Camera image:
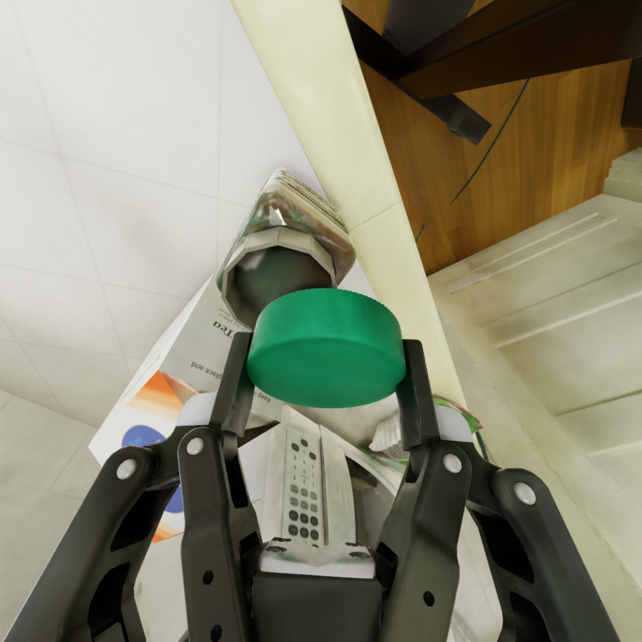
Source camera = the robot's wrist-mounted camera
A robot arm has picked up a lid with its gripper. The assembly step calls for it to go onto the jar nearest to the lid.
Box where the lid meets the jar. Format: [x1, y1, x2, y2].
[190, 120, 480, 410]
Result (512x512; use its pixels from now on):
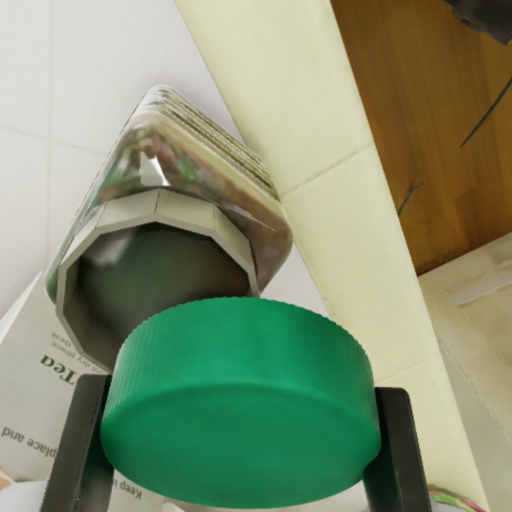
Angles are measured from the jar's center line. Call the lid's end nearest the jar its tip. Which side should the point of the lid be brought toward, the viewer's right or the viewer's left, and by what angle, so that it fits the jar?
The viewer's left, 6°
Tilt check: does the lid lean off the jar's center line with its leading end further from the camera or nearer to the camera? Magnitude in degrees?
Nearer, 12 degrees
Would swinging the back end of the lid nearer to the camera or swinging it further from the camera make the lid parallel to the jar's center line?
Nearer
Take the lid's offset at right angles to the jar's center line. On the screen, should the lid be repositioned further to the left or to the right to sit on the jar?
It should be repositioned further to the left.
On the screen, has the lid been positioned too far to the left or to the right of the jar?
It has been positioned too far to the right.
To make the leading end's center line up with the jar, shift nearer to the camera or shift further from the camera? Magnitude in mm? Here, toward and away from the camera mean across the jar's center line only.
Nearer, 8.3 mm
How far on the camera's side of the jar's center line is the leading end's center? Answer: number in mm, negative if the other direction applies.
-8.3
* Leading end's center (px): (242, 387)
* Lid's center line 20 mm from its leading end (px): (239, 456)
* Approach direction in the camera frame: [-0.05, -0.63, 0.77]
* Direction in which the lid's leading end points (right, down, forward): [0.06, -0.78, 0.63]
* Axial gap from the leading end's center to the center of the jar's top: 22.0 mm
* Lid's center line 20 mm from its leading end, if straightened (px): (248, 446)
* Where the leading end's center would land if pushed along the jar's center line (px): (237, 337)
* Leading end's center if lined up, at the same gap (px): (155, 363)
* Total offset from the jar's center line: 24.2 mm
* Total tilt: 14 degrees
